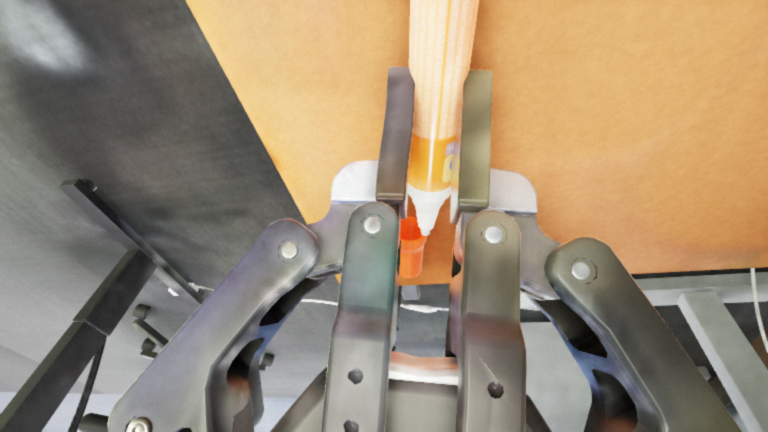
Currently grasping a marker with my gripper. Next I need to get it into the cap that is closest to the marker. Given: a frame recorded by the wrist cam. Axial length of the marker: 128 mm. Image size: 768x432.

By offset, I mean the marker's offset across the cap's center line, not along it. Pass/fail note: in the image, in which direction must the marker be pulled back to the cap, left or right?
Left

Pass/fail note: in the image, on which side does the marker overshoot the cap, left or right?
Right

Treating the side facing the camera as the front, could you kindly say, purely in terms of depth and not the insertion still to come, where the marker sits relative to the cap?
In front of it

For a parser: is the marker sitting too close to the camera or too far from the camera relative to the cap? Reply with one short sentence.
It is too close to the camera.
